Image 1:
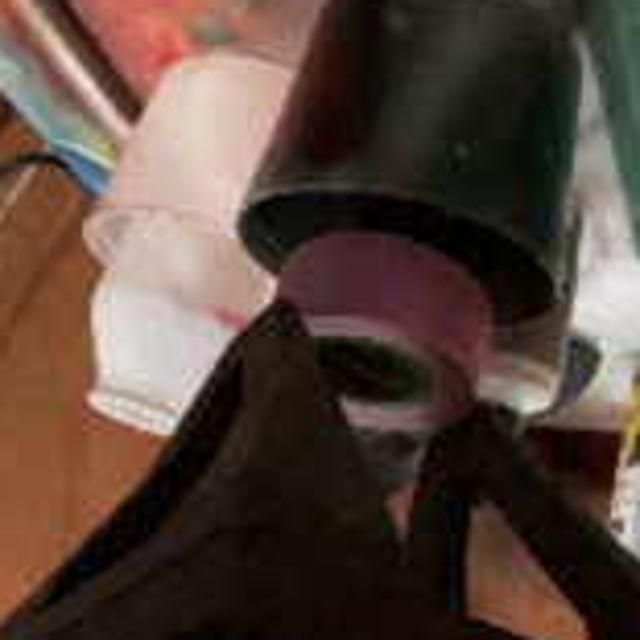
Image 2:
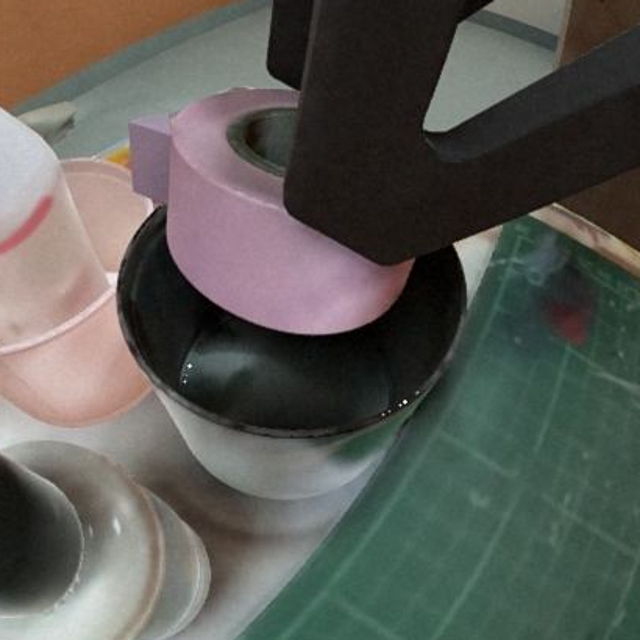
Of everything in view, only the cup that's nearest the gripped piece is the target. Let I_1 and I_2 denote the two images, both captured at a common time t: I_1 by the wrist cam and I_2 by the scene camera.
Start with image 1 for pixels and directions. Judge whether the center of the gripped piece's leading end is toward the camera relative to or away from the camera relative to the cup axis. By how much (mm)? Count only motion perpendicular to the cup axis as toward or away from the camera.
0.3 mm away
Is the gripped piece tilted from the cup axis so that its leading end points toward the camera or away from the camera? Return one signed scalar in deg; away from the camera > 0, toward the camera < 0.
12
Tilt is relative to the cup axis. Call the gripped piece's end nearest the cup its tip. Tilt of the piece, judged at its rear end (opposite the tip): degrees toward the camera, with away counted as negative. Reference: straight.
12°
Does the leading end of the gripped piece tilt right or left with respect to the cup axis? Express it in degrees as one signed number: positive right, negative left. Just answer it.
1
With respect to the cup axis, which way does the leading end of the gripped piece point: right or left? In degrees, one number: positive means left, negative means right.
-1
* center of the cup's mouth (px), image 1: (394, 270)
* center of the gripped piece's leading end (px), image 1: (387, 298)
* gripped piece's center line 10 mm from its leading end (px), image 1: (374, 340)
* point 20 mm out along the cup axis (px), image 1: (369, 363)
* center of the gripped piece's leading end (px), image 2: (291, 238)
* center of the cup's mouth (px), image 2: (292, 261)
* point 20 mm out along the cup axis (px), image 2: (292, 170)
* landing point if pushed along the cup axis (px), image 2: (291, 262)
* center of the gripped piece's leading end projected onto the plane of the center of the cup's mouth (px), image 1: (394, 270)
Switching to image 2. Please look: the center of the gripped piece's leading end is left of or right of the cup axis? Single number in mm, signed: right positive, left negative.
-0.2
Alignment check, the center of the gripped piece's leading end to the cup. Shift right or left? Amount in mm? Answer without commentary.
0.2 mm right
